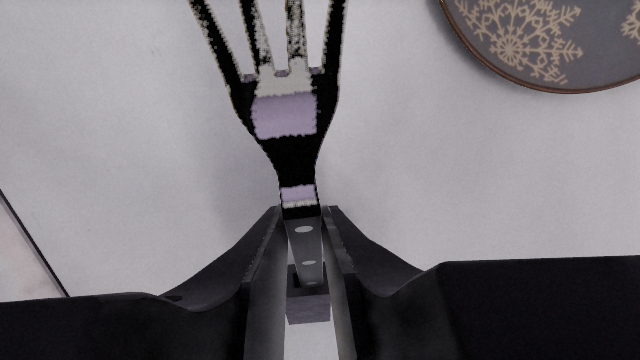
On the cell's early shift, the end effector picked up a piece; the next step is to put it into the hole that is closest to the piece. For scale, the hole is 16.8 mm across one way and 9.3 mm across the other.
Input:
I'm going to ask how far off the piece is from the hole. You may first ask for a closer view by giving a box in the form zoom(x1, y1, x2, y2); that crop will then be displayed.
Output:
zoom(260, 220, 360, 320)
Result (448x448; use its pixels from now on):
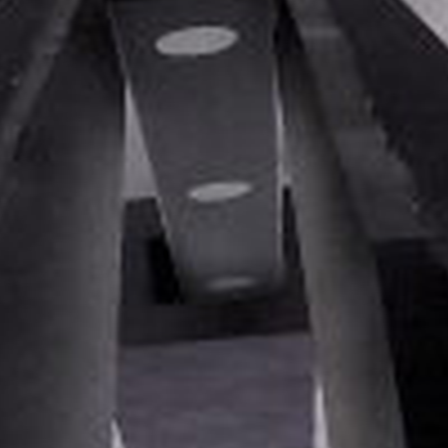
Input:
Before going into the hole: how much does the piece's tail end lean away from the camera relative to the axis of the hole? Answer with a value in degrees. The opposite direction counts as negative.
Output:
-9.0
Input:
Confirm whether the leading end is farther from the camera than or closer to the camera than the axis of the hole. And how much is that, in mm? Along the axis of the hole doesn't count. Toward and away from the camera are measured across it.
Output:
Closer, 3 mm
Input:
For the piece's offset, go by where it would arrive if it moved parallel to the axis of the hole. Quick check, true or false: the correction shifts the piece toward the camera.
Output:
False
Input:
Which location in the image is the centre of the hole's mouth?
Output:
(208, 265)
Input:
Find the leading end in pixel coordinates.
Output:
(232, 280)
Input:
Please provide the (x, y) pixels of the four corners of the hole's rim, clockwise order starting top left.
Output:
(143, 237), (268, 227), (274, 294), (146, 305)
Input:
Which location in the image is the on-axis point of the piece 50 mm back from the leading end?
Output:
(219, 184)
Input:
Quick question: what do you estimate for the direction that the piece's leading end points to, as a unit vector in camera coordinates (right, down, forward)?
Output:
[0.01, 0.43, 0.90]
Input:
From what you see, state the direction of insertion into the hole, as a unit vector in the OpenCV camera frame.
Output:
[0.02, 0.57, 0.82]
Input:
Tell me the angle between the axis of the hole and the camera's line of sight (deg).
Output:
21.1°
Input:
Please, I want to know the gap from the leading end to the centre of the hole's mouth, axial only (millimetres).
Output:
0 mm
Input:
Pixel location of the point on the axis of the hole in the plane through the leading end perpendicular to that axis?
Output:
(208, 264)
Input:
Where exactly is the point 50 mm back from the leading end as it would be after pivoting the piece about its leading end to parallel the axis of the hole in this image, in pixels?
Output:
(216, 114)
